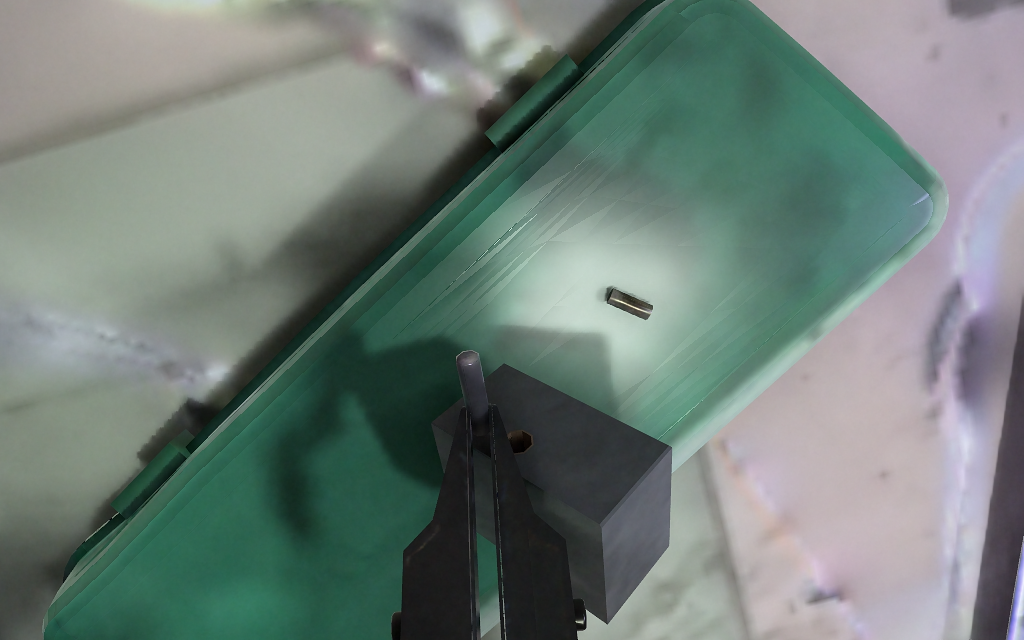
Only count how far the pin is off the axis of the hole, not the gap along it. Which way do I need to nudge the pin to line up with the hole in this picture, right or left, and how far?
Right, 6.9 mm
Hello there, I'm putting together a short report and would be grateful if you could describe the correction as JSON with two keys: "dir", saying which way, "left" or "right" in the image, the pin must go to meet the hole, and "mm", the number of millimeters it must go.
{"dir": "right", "mm": 6.9}
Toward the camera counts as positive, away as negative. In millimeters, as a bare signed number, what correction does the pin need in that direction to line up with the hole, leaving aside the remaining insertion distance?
1.6
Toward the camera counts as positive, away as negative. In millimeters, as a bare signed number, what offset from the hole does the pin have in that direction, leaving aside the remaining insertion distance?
-1.6
